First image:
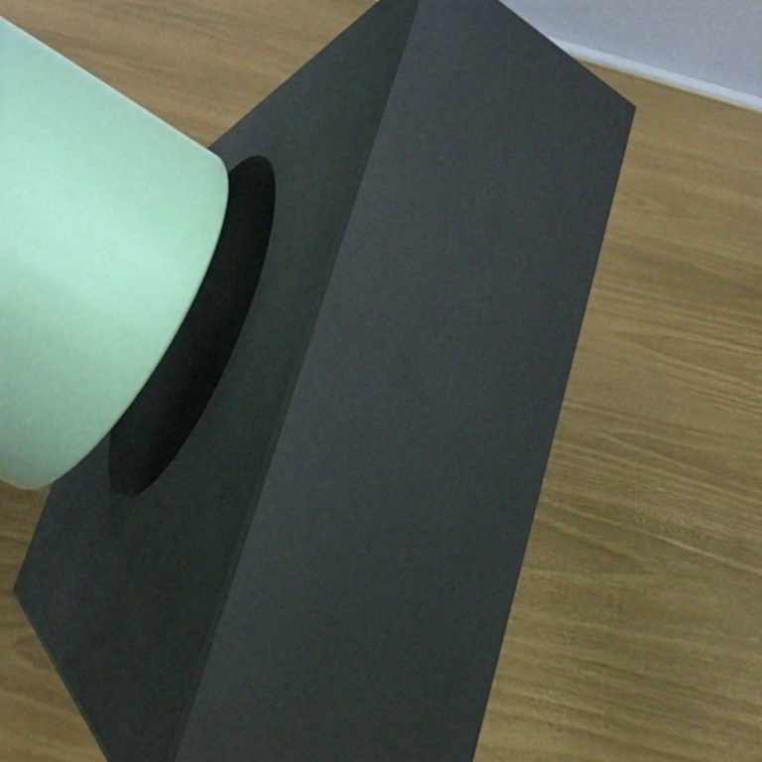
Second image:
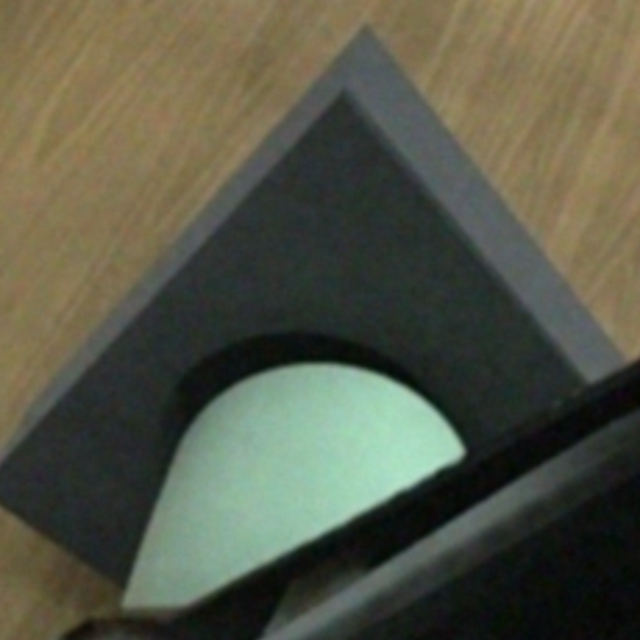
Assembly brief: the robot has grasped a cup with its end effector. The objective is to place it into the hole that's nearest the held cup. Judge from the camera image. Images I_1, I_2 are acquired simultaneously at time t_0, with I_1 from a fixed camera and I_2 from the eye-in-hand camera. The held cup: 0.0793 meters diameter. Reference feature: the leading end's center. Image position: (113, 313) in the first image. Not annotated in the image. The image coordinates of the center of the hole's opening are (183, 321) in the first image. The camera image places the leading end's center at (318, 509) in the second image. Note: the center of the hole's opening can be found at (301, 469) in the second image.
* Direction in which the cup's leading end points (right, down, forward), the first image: [0.71, 0.44, 0.55]

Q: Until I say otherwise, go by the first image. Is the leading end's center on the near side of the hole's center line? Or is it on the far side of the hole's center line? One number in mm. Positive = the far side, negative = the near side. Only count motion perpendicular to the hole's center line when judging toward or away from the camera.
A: -5.1

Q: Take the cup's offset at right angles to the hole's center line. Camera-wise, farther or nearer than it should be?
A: Nearer

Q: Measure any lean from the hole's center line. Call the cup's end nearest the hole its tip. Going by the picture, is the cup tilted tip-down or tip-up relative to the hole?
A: tip-down
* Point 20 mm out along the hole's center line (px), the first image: (95, 285)

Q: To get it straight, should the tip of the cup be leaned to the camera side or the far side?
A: Lean it 6° to the camera side.

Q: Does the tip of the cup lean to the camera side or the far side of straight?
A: It leans to the far side, by 6°.
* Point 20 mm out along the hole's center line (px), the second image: (291, 518)
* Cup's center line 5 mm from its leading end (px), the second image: (316, 519)

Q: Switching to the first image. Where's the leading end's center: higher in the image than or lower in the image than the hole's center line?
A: Lower
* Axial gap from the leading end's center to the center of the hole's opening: 15.2 mm
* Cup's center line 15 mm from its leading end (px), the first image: (46, 276)
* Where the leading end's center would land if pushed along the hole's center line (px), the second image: (325, 472)
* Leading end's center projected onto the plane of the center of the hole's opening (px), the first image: (181, 340)

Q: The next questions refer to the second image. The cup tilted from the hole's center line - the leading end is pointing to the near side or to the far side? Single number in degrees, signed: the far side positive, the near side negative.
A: 9
